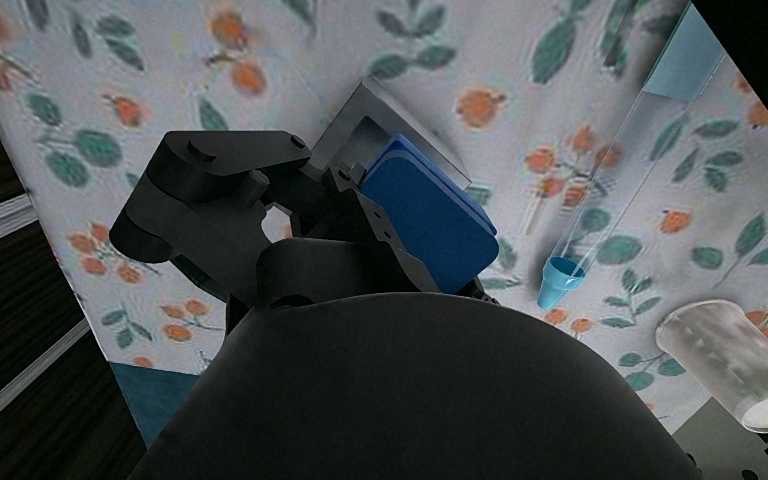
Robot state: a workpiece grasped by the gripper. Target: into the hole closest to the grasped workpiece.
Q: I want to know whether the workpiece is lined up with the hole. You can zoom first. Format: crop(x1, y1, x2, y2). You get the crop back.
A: crop(280, 0, 630, 350)
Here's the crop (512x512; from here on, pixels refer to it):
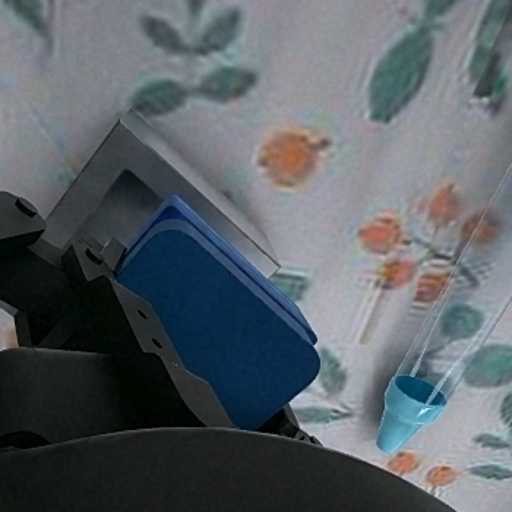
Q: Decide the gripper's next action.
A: Swing the workpiece's tail end 6.4° to the far side, pivoting on its leading end. Shift the workpiece 19.3 mm left and 2.1 mm to the far side. Then guide it straight in.
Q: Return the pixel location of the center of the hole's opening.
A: [137, 274]
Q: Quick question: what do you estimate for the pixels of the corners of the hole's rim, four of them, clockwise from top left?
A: [125, 166], [241, 268], [147, 361], [37, 279]
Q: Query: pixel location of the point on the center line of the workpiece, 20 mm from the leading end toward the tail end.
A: [179, 334]
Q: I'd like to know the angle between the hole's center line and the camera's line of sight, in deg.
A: 22.3
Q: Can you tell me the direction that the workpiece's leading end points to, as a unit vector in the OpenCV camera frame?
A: [0.06, -0.41, 0.91]
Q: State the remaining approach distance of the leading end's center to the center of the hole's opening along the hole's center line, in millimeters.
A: 39.7 mm
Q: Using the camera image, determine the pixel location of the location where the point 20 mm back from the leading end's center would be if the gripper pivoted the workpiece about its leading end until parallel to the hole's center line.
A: [179, 339]
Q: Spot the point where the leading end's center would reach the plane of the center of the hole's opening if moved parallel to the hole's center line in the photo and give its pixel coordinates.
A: [180, 274]
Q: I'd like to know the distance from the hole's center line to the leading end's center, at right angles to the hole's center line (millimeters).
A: 19.4
